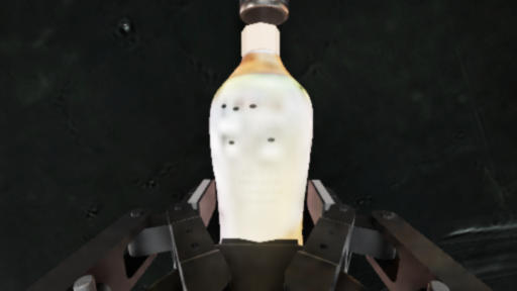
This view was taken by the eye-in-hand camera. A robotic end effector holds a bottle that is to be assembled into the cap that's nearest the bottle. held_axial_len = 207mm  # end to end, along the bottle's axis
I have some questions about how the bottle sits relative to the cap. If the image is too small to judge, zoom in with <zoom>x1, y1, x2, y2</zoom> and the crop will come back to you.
<zoom>150, 0, 360, 210</zoom>
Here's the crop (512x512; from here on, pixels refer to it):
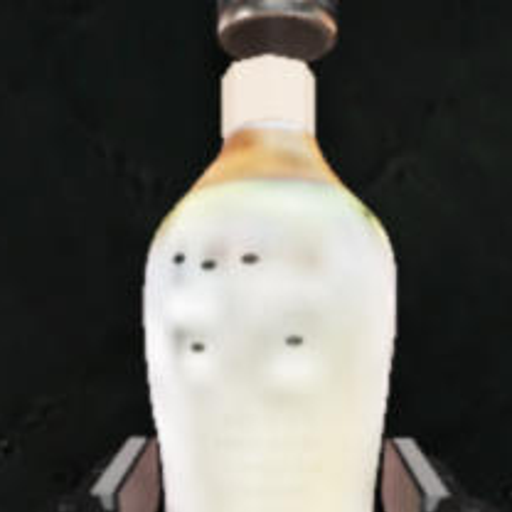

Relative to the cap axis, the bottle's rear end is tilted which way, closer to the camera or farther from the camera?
Closer

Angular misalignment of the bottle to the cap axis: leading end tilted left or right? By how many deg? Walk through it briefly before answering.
Leading end at (268, 78)
50 mm back along its center line: (269, 264)
If it were straight, that would be at (265, 265)
The difference has a component of 3.9 px right
At about 3.54 px/mm, that's 3.9 / 3.54 = 1.1 mm
Its rear end leans asin(1.1 / 50) = 1° that way, so its leading end points left
Answer: Left, 1°
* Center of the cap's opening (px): (277, 41)
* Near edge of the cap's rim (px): (277, 16)
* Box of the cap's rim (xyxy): [227, 17, 327, 61]
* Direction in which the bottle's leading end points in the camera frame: [0.00, -1.00, -0.06]
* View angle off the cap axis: 68°

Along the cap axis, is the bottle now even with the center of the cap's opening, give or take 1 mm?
No
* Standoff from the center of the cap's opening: 8.4 mm
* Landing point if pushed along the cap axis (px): (269, 45)
